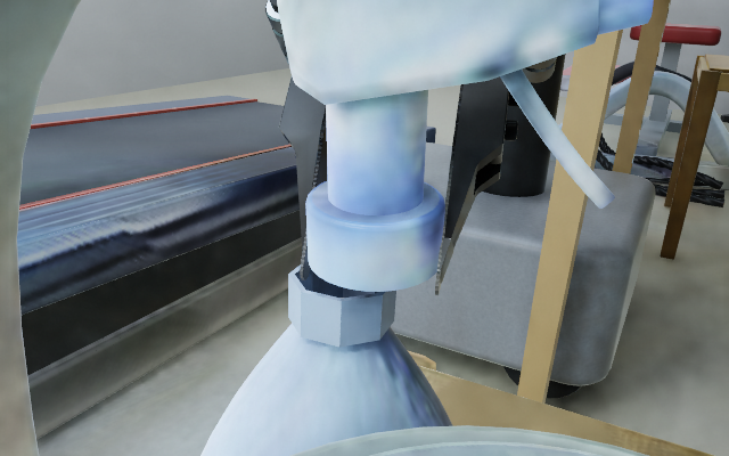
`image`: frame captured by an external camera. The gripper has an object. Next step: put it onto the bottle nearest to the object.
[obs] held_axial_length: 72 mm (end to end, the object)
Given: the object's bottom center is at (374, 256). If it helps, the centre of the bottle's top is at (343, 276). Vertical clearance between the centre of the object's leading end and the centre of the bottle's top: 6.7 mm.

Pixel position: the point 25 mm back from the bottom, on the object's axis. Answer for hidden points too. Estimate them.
(376, 158)
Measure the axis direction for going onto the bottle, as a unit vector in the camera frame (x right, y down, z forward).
[-0.04, 0.93, 0.36]
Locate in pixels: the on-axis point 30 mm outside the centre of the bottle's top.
(347, 159)
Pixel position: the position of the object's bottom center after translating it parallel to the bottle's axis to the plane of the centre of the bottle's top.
(373, 281)
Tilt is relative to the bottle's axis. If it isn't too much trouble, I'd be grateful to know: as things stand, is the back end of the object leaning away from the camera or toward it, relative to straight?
Toward
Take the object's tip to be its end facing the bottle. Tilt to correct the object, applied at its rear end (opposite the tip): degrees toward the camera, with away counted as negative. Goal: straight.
-5°
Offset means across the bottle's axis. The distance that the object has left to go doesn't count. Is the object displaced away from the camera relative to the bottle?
No
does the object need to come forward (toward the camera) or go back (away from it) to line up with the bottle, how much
back, 2 mm
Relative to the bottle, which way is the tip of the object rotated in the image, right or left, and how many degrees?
Right, 2 degrees
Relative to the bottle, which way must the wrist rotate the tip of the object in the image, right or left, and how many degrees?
Left, 2 degrees
